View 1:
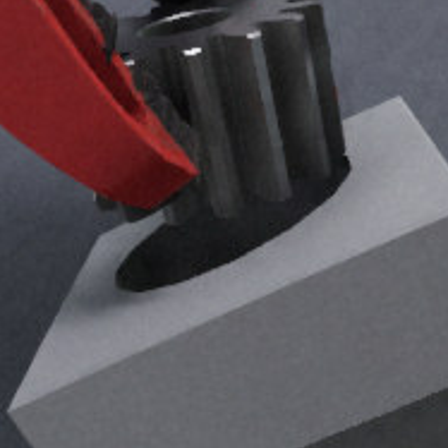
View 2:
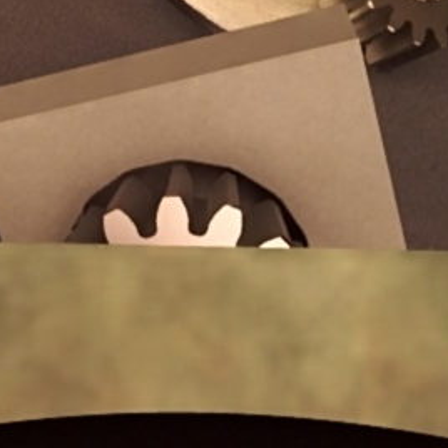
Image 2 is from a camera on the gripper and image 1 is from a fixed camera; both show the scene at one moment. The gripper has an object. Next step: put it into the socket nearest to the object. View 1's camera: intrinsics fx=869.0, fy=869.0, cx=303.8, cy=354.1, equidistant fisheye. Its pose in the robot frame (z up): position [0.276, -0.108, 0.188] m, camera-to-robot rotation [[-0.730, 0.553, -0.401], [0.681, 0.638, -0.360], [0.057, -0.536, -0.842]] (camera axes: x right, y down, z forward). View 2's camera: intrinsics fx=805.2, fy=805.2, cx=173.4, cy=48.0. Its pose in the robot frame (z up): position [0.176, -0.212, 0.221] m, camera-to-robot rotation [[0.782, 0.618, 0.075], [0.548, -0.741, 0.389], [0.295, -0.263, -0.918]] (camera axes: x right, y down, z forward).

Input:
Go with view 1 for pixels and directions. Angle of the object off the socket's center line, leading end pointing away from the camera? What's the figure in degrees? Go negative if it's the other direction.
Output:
10

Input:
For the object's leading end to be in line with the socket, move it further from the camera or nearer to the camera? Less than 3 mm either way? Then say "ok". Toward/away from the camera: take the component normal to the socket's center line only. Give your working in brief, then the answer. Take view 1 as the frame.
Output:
View 1: leading end at (219, 166), socket at (230, 217)
View 2: leading end at (184, 289), socket at (187, 273)
Let g be the gap along the axis, d the offset away from view 1's camera, and s the offset to the right in view 1
s ≈ 2.3 mm
In view 1 it looks 8.2 mm out along the axis: 0.97 g + 0.26 d = 8.2
In view 2 it looks 0.0 mm across the axis (right is positive): -0.84 d - 0.55 s = 0.0
Solving: g = 8.9 mm, d = -1.5 mm
=> ok

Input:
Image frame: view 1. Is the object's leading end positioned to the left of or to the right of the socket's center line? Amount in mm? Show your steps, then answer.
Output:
Leading end at (219, 166), socket at (230, 217)
Gap along the axis ≈ 9.0 mm
Pushed straight in, it lands at (243, 212)
Its miss has a component of 13.7 px to the right
Scale that way ≈ 5.92 px/mm
Offset = 13.7 / 5.92 = 2.3 mm
=> Right, 2.3 mm
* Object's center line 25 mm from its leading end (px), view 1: (186, 22)
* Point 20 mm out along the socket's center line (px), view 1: (175, 114)
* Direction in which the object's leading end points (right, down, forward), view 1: [0.17, 0.81, 0.56]
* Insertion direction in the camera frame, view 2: [0.09, -0.30, 0.95]
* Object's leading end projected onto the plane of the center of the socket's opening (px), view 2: (188, 260)

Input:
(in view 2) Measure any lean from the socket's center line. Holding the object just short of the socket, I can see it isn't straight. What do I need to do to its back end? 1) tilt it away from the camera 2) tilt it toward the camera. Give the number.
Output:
1
